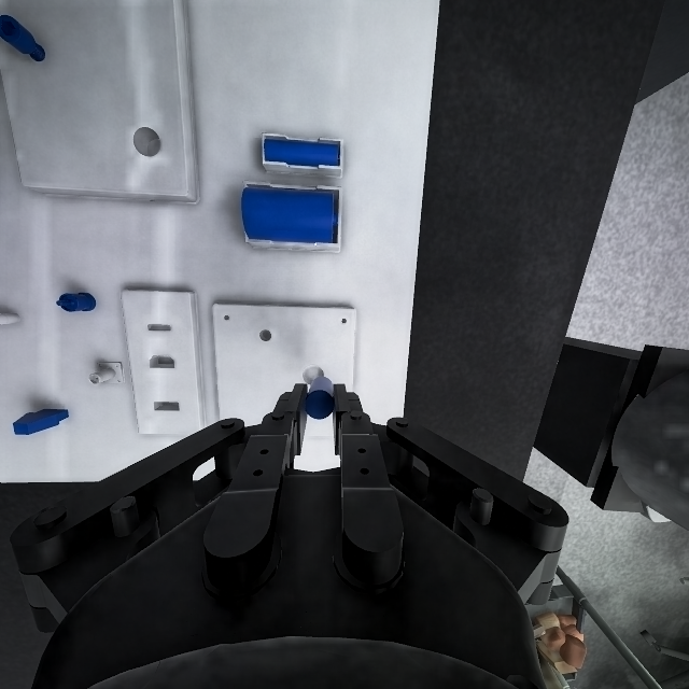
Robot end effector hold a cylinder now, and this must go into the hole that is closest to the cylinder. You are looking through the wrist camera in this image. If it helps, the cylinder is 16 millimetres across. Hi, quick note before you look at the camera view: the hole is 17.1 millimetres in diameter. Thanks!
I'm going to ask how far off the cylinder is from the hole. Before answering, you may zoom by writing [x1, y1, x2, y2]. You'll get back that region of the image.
[260, 330, 370, 440]
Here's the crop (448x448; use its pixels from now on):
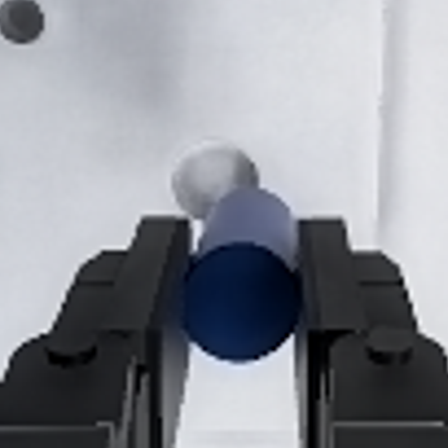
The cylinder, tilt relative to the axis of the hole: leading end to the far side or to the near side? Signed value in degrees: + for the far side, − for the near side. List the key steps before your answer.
Leading end at [250, 232]
30 mm back along its center line: [244, 270]
If it were straight, that would be at [246, 304]
The difference has a component of 32.1 px to the near side
At about 6.3 px/mm, that's 32.1 / 6.3 = 5.1 mm
Its back end leans asin(5.1 / 30) = 10° that way, so its leading end points to the far side
=> 10
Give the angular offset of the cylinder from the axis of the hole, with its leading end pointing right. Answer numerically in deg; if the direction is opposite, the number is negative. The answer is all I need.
2
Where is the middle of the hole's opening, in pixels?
[214, 183]
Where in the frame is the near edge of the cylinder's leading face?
[255, 187]
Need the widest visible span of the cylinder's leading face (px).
91 px
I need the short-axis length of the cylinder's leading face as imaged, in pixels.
89 px
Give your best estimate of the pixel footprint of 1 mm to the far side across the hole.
4.8
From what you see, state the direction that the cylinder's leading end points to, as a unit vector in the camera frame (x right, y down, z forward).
[-0.06, -0.03, 1.00]
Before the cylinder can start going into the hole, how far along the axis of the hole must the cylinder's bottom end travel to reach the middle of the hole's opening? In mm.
Unclear from this far: about 24 to 47 mm. A closer look would settle it.
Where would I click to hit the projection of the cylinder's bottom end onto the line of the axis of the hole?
[206, 232]
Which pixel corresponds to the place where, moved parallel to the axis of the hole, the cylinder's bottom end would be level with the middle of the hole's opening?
[253, 182]
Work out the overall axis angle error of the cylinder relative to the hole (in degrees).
10°
